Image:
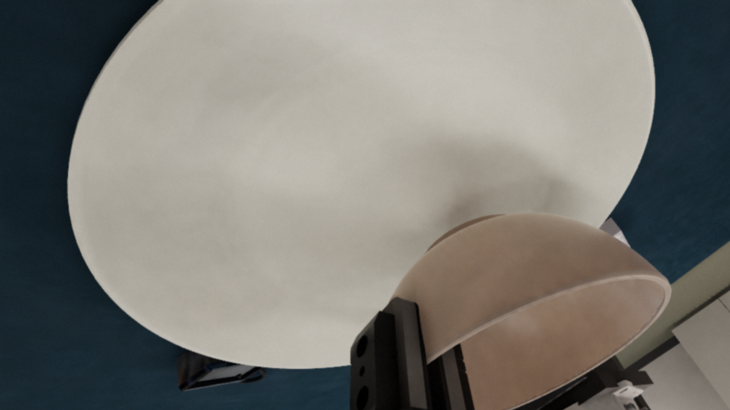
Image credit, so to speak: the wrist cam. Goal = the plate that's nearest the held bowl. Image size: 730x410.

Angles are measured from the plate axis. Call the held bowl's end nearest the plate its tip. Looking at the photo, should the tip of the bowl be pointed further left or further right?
It should be pointed further left.

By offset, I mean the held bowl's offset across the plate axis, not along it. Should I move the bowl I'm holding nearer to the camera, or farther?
I should move it nearer.

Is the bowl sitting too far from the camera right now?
Yes

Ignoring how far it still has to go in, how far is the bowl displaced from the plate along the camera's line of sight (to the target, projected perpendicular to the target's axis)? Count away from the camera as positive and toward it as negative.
+27.8 mm

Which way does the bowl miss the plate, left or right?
right

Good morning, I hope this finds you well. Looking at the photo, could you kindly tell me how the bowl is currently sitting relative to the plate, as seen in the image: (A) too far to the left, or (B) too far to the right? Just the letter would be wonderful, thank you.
B

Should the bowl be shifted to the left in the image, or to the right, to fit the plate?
It should be shifted to the left.
